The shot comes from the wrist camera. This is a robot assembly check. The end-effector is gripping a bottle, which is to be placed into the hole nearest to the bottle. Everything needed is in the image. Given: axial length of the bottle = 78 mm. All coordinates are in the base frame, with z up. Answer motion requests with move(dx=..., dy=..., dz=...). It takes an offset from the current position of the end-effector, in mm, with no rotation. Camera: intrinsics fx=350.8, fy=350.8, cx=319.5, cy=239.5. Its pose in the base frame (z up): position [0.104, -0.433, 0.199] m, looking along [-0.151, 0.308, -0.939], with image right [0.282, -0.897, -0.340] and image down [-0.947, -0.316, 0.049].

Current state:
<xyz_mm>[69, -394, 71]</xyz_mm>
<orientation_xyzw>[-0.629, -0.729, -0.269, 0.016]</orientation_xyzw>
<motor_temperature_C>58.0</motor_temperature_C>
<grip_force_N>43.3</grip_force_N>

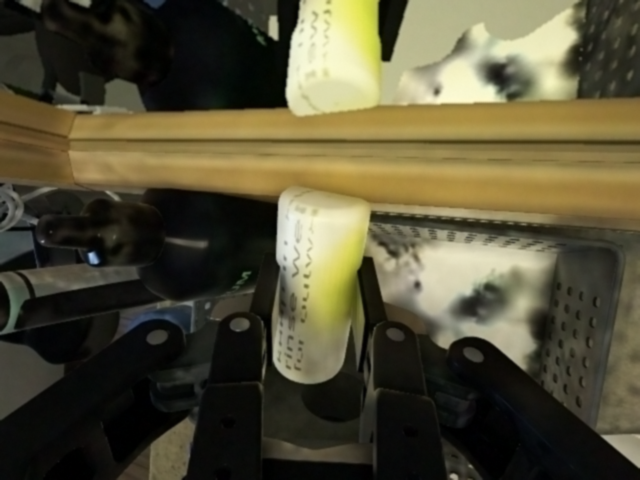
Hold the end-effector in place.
move(dx=0, dy=0, dz=0)
